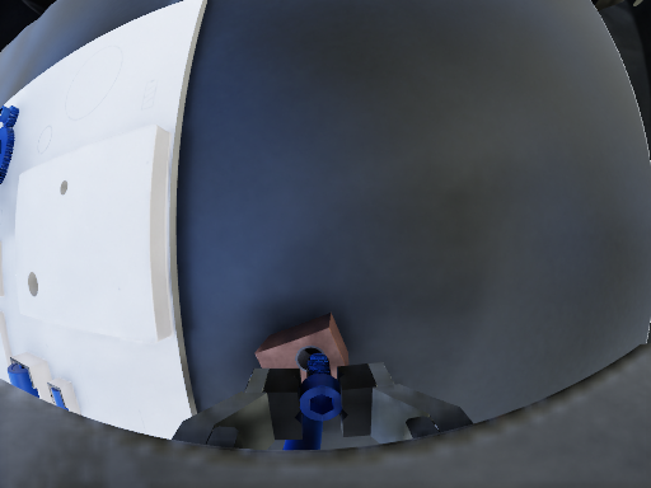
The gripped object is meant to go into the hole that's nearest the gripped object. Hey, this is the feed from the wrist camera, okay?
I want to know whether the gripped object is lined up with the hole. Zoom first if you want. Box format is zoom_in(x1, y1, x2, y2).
zoom_in(260, 320, 390, 450)
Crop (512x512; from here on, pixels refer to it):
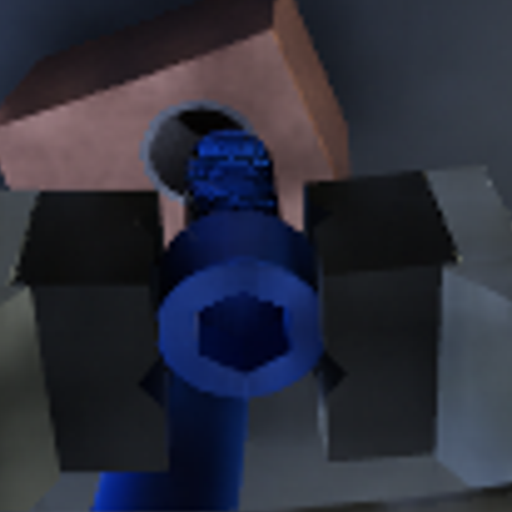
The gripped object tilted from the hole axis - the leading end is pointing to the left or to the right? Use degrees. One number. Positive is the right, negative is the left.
-6
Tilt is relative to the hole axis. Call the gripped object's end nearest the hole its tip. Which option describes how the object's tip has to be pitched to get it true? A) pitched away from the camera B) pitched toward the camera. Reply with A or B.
A
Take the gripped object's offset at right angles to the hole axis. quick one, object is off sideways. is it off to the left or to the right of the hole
to the right
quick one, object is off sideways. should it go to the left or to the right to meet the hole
to the left
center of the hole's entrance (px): x=200, y=154
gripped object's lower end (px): x=228, y=164
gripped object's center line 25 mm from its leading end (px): x=234, y=311
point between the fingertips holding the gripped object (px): x=234, y=248
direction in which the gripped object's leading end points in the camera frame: [-0.04, -0.06, 1.00]
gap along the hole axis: 2.3 mm
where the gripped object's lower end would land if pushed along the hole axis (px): x=230, y=155
